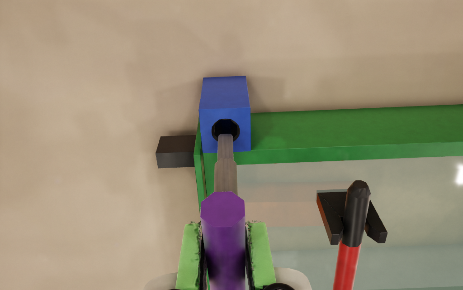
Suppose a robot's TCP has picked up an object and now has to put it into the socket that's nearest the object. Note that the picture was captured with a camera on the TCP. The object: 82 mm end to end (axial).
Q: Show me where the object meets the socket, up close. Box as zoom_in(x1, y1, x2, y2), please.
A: zoom_in(170, 90, 270, 190)
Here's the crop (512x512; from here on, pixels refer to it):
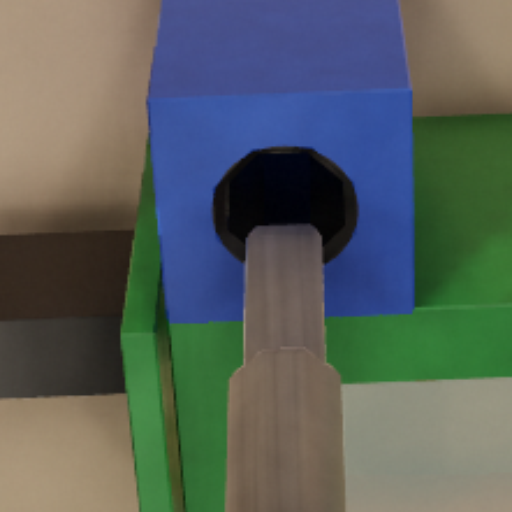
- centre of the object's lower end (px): [285, 245]
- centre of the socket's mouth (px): [285, 211]
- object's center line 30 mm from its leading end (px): [286, 454]
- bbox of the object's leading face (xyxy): [250, 219, 318, 270]
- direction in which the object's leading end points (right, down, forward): [-0.02, -0.68, 0.74]
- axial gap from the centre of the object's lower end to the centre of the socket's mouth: 4.5 mm
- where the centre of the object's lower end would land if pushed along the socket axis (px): [284, 224]
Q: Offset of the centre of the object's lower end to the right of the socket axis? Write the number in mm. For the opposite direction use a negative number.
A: 0.0
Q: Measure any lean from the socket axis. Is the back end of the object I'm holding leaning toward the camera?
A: No.
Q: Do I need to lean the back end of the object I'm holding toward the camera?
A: Yes.
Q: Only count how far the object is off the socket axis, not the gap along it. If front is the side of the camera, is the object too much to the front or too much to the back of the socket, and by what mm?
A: Too much to the back, 1.6 mm.
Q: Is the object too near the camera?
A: No
